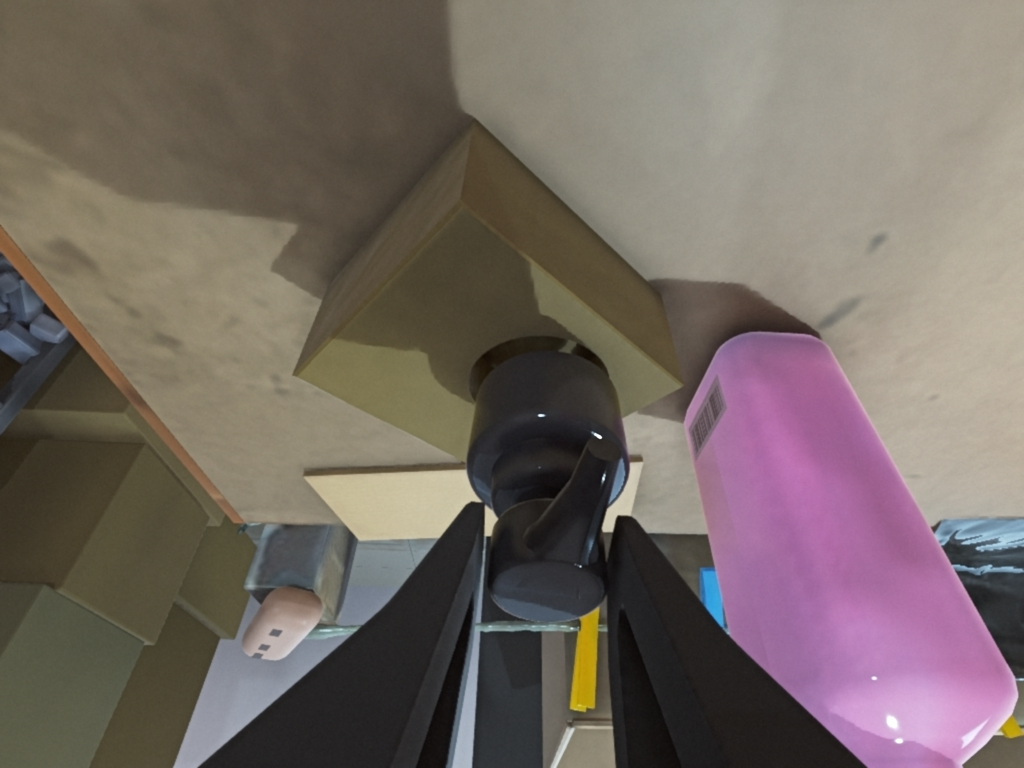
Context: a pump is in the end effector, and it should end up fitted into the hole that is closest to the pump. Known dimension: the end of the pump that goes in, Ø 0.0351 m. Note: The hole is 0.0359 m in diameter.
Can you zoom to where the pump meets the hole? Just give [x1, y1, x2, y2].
[350, 210, 760, 620]
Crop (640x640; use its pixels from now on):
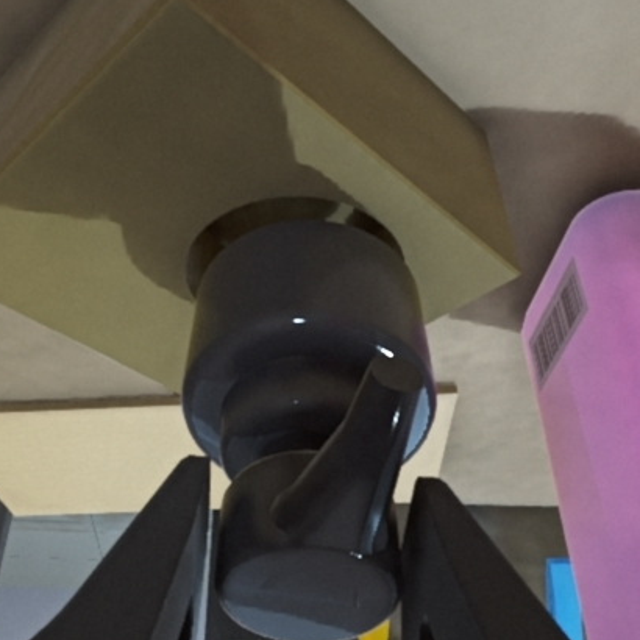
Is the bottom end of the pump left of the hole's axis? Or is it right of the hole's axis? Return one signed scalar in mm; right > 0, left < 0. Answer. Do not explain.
+2.0
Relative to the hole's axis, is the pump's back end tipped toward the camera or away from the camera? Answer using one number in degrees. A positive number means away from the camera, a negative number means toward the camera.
-12
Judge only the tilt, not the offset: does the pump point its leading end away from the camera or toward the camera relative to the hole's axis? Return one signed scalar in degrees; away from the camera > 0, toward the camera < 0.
+12
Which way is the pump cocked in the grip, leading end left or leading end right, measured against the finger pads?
Left
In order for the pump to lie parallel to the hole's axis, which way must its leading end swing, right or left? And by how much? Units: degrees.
Left, 1°
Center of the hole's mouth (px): (294, 275)
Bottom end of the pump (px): (307, 313)
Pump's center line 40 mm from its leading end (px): (308, 528)
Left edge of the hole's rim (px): (185, 277)
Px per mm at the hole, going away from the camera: 4.0
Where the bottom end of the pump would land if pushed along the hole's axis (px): (306, 275)
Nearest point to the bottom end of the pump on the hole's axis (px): (294, 313)
